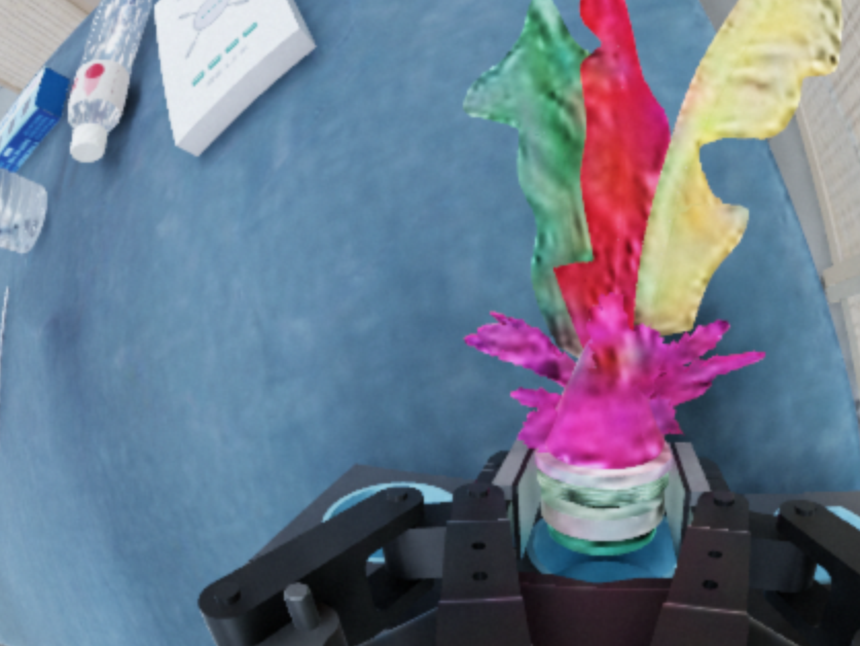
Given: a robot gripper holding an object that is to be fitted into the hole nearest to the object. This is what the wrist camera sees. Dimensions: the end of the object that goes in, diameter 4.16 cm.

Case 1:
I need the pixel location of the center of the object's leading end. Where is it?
(601, 527)
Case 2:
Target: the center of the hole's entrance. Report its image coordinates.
(607, 542)
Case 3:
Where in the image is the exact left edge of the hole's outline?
(534, 538)
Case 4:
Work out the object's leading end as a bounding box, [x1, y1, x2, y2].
[547, 503, 655, 556]
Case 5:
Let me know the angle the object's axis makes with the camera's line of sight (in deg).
60°
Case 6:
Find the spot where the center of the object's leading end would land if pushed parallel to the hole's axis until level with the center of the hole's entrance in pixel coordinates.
(601, 535)
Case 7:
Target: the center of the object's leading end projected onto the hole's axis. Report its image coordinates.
(608, 533)
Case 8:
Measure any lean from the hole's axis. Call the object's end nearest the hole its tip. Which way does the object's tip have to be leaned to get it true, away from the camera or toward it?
Away
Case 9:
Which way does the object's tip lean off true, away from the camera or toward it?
Toward
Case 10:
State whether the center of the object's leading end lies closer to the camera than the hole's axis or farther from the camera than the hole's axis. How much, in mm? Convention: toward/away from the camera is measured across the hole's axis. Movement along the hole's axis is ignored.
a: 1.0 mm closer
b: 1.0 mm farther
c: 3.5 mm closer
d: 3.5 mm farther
d
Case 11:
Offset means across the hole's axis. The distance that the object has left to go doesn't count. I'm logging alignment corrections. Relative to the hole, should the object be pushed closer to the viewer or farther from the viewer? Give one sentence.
It should be pushed closer to the viewer.
